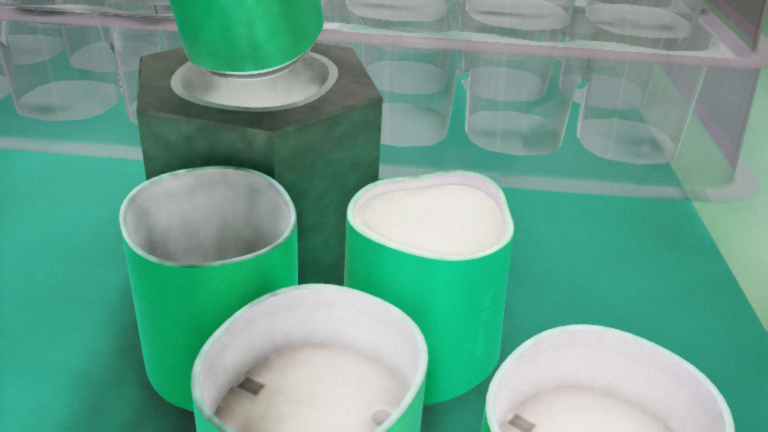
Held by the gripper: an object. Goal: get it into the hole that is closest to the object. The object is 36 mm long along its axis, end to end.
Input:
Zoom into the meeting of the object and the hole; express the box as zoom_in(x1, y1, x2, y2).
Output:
zoom_in(110, 0, 370, 260)
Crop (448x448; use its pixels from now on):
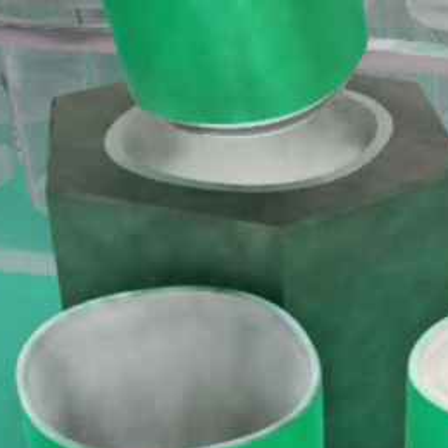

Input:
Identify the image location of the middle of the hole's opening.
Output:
[253, 128]

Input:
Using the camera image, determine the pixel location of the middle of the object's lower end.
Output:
[257, 89]

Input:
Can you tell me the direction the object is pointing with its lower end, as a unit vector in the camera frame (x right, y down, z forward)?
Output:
[0.08, 0.73, 0.68]

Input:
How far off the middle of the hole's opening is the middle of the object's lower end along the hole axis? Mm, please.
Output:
3.4 mm

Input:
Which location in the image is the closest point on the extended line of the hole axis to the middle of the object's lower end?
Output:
[251, 102]

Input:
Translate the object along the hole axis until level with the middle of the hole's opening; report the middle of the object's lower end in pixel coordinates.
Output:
[258, 114]

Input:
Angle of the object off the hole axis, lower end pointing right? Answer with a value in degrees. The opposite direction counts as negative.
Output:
+9

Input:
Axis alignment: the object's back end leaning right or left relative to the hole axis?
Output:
Left

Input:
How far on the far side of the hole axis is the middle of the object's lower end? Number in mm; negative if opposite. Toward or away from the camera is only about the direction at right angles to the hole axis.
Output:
+4.6

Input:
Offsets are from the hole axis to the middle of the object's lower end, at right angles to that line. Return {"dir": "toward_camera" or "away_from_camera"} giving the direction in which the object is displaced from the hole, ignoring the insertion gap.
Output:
{"dir": "away_from_camera"}

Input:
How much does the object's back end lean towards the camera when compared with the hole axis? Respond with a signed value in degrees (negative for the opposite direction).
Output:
+8

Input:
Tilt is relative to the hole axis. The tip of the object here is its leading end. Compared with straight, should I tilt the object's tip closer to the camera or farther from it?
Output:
Closer to the camera.
